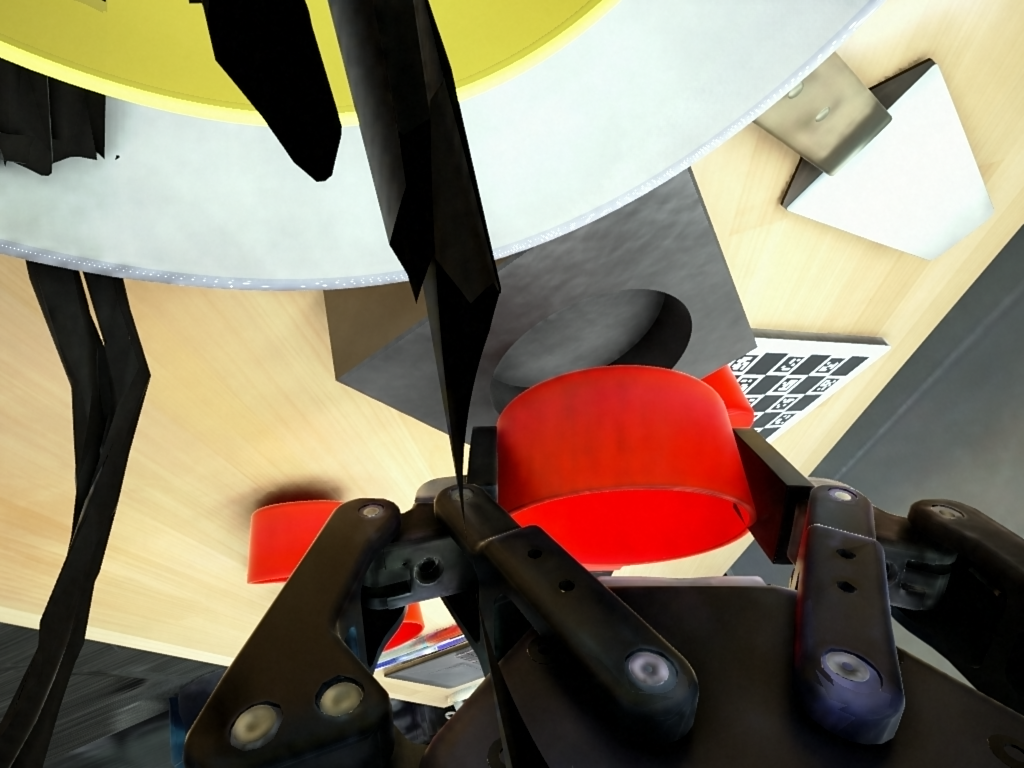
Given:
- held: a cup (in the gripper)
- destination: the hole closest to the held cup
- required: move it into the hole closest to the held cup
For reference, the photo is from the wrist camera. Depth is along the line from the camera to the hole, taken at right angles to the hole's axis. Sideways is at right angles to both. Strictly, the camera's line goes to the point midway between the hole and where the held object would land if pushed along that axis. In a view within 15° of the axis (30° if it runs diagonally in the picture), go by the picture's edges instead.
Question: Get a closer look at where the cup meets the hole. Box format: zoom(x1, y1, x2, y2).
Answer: zoom(400, 190, 870, 660)
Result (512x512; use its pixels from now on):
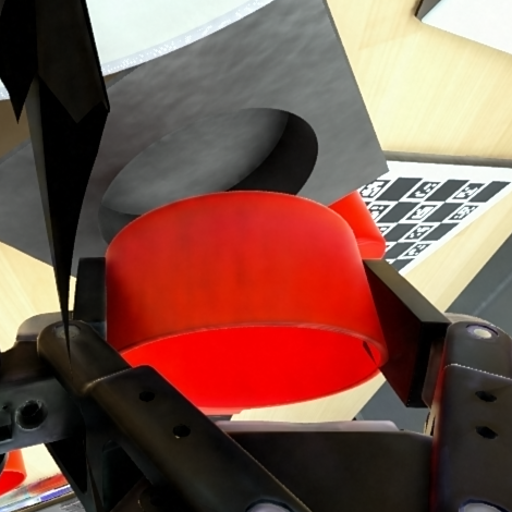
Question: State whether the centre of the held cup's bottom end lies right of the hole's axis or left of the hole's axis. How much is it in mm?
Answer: left, 3.3 mm
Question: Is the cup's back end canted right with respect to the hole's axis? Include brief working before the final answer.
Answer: Leading end at (225, 254)
30 mm back along its center line: (237, 354)
If it were straight, that would be at (269, 348)
The difference has a component of 32.3 px left
At about 3.82 px/mm, that's 32.3 / 3.82 = 8.5 mm
Its back end leans asin(8.5 / 30) = 16° that way, so its leading end points right
Final answer: no
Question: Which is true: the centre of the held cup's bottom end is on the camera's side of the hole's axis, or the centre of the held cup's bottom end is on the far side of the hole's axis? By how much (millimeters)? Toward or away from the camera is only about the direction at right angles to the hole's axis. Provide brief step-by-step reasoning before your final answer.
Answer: Leading end at (225, 254), hole at (209, 194)
Gap along the axis ≈ 28.2 mm
Pushed straight in, it lands at (191, 180)
Its miss has a component of 19.7 px towards the camera
Scale that way ≈ 1.66 px/mm
Offset = 19.7 / 1.66 = 11.9 mm
Final answer: camera's side, 11.9 mm
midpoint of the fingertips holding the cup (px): (225, 279)
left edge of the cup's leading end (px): (114, 273)
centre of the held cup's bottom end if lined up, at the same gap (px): (243, 264)
